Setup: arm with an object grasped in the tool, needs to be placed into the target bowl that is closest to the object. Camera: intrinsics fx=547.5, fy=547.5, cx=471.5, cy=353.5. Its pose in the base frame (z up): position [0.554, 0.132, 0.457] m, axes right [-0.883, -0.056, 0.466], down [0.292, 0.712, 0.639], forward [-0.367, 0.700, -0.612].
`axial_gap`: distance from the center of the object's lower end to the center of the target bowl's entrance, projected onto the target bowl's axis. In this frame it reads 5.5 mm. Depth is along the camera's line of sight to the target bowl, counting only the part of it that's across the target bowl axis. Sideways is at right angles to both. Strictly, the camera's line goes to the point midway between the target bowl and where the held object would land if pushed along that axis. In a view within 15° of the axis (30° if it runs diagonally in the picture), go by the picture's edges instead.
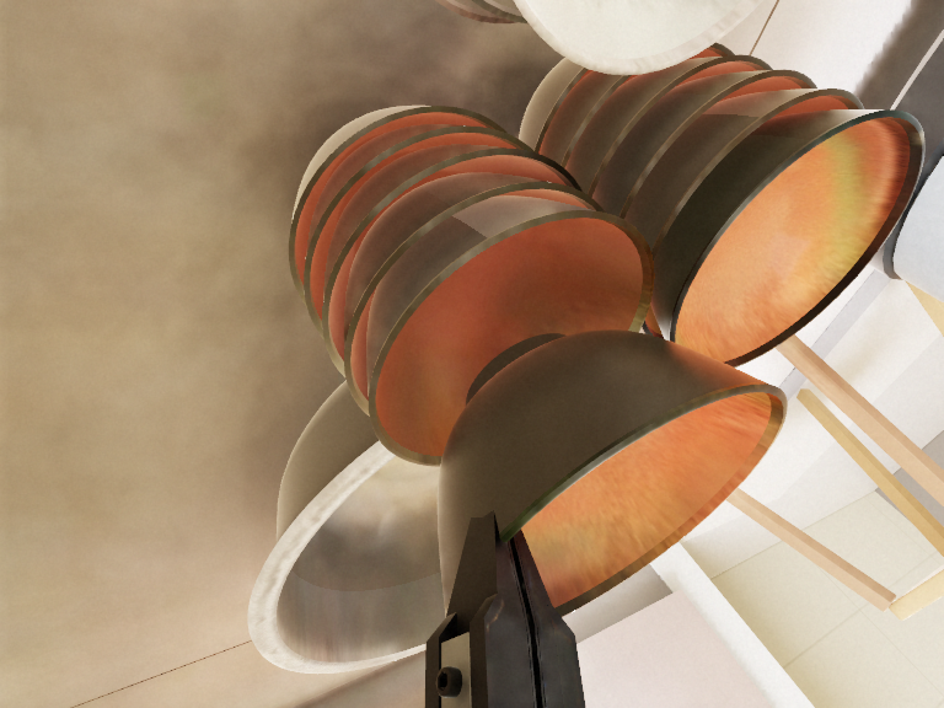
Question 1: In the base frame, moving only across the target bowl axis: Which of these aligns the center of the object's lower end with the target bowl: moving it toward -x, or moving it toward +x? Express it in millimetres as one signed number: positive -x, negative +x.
1.8
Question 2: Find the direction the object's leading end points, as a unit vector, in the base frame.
[-0.03, -0.02, -1.00]
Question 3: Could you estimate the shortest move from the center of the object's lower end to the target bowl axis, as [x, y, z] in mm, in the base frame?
[-1.8, -7.2, 0.0]
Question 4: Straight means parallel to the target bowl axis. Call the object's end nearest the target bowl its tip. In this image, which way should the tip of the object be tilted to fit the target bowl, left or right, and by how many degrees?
Left, 2 degrees
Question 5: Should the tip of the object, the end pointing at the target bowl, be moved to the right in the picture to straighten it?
No
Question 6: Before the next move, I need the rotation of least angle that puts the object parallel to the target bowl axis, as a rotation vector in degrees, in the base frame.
[1, -2, 0]
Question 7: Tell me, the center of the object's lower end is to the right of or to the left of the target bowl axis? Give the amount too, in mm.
Left, 5.3 mm
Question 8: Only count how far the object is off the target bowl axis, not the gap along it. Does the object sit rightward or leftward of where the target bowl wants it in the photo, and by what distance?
Leftward, 5.3 mm
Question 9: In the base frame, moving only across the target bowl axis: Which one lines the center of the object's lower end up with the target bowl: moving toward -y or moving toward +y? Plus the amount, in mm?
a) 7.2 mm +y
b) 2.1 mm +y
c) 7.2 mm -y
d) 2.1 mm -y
c
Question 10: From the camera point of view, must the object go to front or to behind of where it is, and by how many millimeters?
To front, 5.2 mm
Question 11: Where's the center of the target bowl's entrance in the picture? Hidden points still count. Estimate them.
(523, 358)
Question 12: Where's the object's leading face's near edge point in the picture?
(499, 352)
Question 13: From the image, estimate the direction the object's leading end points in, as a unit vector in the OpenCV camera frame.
[-0.44, -0.66, 0.61]
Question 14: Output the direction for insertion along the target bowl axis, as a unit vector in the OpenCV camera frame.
[-0.47, -0.64, 0.61]
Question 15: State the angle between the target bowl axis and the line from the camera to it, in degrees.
56°
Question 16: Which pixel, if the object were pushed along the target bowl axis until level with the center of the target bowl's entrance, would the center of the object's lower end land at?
(517, 373)
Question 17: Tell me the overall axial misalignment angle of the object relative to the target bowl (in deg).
2°
